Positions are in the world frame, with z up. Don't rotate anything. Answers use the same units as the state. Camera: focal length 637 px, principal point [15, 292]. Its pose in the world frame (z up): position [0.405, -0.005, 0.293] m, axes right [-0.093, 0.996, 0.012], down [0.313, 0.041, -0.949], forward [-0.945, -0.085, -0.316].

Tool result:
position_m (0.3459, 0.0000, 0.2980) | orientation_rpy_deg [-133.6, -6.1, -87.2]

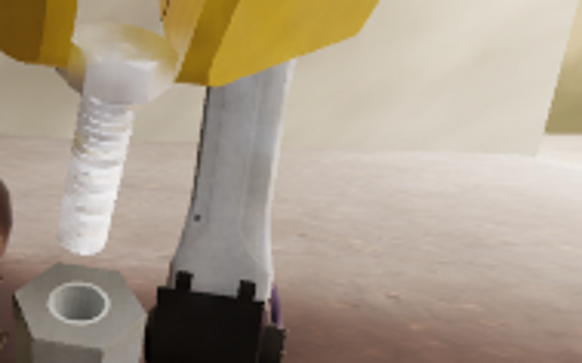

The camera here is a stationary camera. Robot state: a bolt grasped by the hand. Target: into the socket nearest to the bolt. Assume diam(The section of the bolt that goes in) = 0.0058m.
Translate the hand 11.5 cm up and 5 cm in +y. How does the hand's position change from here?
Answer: (0.0000, 0.0500, 0.1150)
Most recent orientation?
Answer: [-133.6, -6.1, -87.2]
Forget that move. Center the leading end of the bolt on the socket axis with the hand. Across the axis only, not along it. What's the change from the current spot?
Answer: (0.0018, 0.0001, -0.0008)
